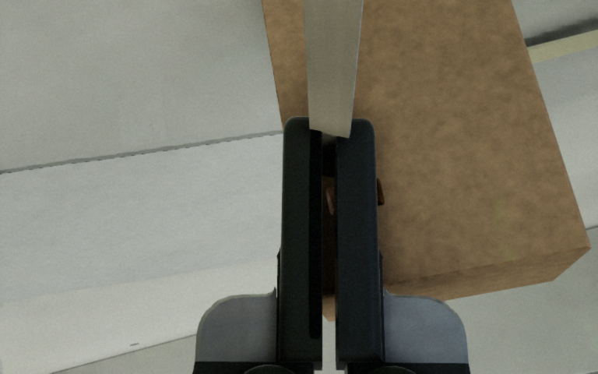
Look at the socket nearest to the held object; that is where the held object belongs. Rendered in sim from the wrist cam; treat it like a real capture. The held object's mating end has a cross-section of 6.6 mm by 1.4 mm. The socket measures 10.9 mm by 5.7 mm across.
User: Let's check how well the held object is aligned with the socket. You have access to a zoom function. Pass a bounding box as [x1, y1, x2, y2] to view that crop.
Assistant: [250, 80, 440, 270]
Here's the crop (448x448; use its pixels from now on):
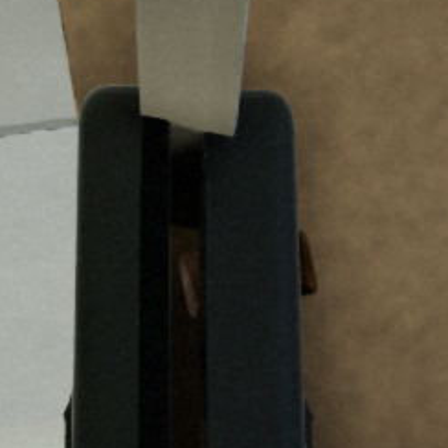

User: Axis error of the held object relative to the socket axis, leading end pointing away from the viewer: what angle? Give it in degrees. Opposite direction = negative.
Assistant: 2

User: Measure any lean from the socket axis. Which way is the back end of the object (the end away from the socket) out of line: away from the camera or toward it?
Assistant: Toward it

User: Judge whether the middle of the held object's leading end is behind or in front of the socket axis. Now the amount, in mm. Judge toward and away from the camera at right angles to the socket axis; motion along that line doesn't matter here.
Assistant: behind, 4.2 mm

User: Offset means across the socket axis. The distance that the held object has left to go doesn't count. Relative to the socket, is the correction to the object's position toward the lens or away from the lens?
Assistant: Toward the lens

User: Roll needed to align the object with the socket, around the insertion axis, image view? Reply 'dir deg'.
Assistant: ccw 22

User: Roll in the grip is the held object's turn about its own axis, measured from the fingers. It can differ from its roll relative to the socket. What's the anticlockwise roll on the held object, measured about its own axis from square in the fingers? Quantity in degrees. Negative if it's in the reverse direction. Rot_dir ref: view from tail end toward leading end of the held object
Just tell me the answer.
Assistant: -12

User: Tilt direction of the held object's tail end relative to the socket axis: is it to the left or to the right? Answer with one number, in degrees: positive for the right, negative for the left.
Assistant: 6

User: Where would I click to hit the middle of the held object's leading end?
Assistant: (186, 220)

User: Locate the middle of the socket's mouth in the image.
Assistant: (247, 273)

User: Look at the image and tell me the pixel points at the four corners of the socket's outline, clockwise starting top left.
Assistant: (177, 255), (305, 229), (319, 292), (189, 318)

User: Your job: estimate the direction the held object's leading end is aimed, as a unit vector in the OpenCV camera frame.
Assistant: [0.03, 0.32, 0.95]

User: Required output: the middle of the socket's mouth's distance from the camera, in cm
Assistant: 12.8 cm

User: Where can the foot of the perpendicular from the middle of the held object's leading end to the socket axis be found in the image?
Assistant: (243, 255)

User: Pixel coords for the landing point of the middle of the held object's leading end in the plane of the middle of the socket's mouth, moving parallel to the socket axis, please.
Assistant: (192, 240)

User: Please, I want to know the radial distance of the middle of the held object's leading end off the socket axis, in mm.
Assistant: 5.6 mm
